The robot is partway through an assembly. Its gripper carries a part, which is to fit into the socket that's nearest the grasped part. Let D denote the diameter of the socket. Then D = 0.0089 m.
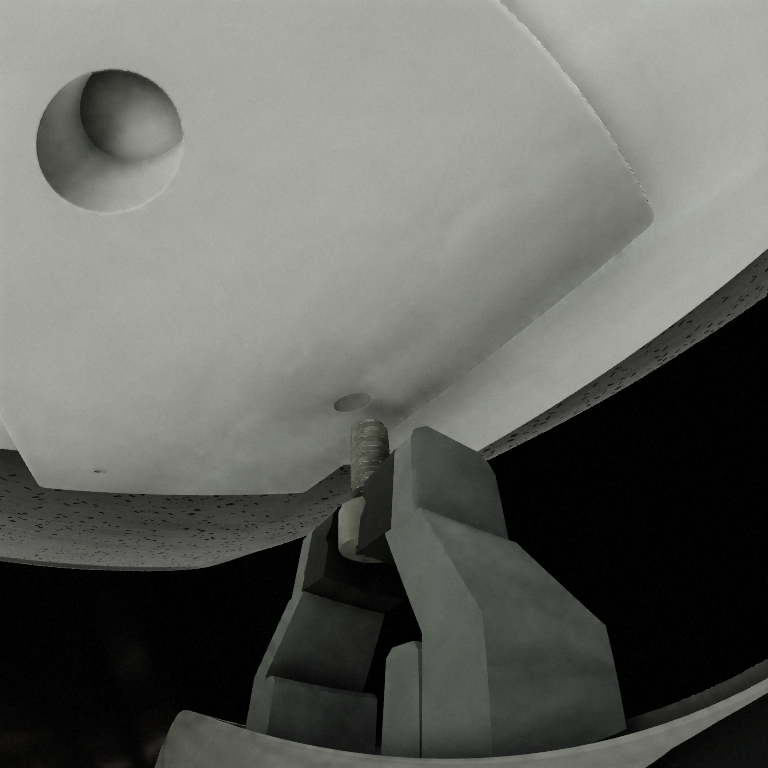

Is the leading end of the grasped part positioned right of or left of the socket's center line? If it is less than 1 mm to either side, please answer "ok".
right
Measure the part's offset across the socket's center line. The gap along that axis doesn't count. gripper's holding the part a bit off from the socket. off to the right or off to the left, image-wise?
to the right
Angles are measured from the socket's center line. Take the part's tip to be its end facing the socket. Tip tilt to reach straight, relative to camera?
21° toward the camera.
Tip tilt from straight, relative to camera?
21° away from the camera.
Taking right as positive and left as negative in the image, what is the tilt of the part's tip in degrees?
9°
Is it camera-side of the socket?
Yes.
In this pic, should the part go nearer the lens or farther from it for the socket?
Farther
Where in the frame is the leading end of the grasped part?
x=369, y=431
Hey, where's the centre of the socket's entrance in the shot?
x=352, y=403
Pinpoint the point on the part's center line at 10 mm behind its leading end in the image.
x=370, y=467
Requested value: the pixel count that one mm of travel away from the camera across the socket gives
1.8
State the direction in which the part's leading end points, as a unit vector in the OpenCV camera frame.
[-0.06, -0.66, 0.75]
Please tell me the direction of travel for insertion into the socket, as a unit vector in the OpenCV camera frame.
[-0.25, -0.85, 0.46]
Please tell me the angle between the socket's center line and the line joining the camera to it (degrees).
64°
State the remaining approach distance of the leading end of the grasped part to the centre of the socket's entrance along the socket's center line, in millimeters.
8.9 mm
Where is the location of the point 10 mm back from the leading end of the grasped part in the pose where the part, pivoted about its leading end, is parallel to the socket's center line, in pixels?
x=380, y=473
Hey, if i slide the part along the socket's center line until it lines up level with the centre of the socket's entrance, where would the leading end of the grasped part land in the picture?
x=359, y=396
